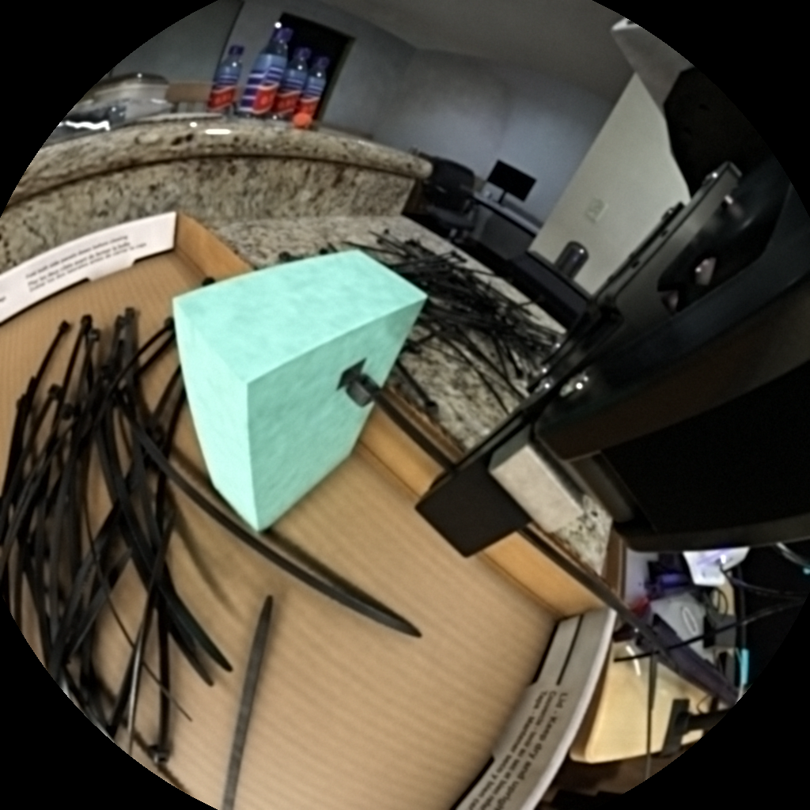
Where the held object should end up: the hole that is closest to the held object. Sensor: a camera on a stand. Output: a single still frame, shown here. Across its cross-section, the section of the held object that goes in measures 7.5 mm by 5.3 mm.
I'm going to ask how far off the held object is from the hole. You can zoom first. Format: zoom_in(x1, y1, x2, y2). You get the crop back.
zoom_in(330, 330, 490, 490)
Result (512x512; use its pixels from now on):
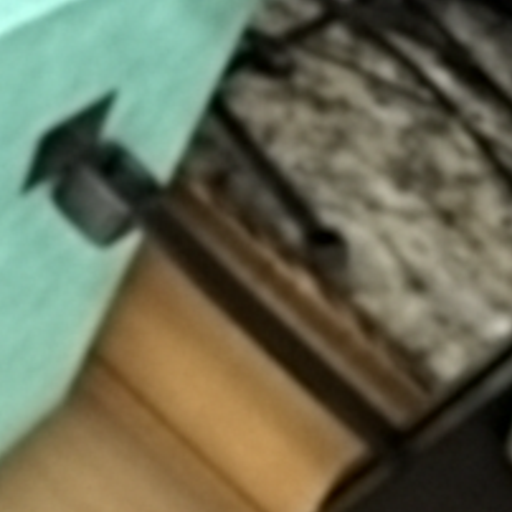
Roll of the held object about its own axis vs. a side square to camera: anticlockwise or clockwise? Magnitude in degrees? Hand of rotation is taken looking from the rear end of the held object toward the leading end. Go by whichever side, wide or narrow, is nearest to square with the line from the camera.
Anticlockwise, 33°
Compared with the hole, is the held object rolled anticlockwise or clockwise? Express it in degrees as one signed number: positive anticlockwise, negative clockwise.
-16
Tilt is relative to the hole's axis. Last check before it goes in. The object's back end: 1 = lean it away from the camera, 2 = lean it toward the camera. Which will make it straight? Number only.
2
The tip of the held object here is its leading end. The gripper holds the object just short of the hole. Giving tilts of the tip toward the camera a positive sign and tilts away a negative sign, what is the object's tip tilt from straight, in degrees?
+2°
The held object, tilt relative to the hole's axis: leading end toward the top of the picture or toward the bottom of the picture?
Up
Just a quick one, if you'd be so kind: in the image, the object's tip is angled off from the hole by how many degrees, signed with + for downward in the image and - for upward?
-3°
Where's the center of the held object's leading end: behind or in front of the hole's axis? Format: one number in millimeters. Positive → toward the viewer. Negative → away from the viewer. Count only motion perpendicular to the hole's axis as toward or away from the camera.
-3.4
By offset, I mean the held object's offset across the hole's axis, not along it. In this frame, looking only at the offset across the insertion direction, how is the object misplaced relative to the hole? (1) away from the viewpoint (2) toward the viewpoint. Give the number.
1
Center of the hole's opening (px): (69, 141)
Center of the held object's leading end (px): (78, 164)
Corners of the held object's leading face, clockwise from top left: (68, 152), (115, 134), (87, 175), (40, 196)
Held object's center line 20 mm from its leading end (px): (249, 325)
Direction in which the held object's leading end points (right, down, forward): [-0.73, -0.67, 0.11]
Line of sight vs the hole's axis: 70°
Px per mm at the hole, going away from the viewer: 4.1
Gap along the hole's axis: 0.8 mm
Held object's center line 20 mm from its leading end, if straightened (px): (257, 315)
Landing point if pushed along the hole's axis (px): (72, 159)
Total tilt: 4°
